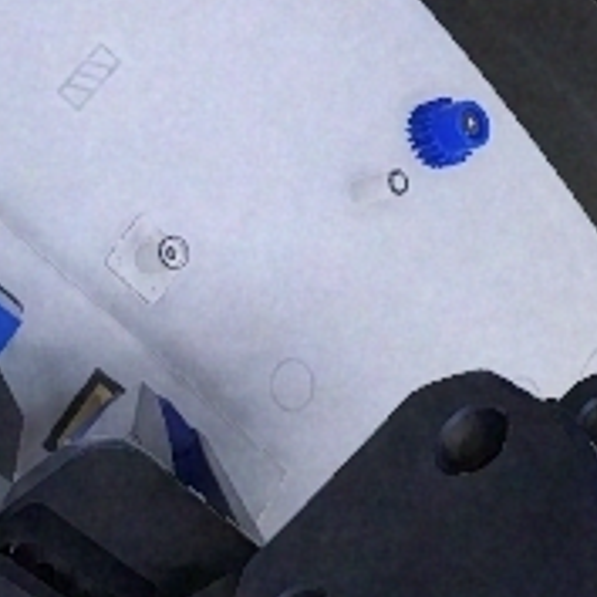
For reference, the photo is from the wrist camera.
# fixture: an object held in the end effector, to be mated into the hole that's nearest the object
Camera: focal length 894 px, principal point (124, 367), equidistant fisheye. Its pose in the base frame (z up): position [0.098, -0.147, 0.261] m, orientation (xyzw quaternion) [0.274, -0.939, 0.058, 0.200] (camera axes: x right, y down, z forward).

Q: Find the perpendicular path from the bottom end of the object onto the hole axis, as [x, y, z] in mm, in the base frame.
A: [-1.5, -0.5, 0.0]
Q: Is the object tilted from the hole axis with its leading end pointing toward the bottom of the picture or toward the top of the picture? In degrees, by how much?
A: Unclear from this view: probably between 16° up and 14° down. A closer look or another angle would help.
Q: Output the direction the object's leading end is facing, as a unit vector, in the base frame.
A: [0.07, -0.15, -0.99]
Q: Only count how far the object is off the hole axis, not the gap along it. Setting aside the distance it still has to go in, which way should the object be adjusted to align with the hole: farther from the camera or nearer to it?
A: Farther
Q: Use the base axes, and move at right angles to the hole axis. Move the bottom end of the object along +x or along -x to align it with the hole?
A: -x
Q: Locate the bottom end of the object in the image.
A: (102, 425)
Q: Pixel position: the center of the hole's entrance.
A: (91, 424)
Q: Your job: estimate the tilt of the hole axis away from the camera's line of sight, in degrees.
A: 22°
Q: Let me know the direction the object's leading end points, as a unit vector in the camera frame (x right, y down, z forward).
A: [-0.38, -0.17, 0.91]
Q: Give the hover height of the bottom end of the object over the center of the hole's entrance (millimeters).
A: 10 mm
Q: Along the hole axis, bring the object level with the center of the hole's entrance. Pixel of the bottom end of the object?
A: (85, 423)
